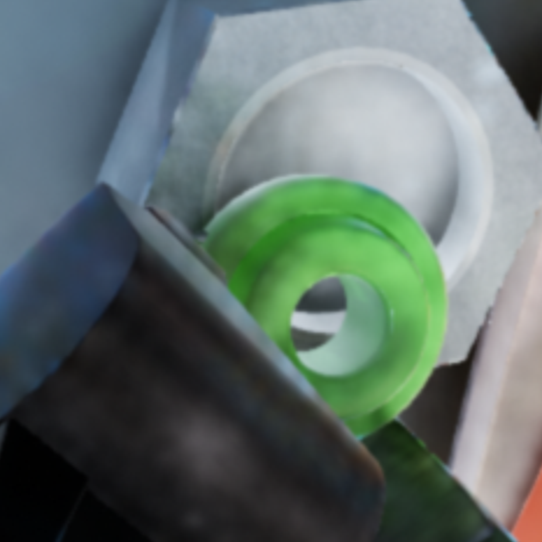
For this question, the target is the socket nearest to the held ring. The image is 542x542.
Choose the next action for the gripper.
Swing the held ring's tail end 2.7° left and 10.0° down in the image, pivoting on its leading end. Move the held ring 9.7 mm right and 11.0 mm up in the image. Then push it straight in.
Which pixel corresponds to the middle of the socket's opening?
[353, 203]
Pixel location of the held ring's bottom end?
[303, 307]
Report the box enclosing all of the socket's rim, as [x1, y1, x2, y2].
[214, 60, 482, 332]
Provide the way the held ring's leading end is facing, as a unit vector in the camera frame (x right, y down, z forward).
[-0.32, -0.14, 0.94]
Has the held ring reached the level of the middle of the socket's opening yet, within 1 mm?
No
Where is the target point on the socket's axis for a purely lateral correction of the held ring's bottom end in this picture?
[375, 220]
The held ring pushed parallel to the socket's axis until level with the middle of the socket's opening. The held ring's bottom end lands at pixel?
[284, 285]
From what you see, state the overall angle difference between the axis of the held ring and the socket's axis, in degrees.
10.4°
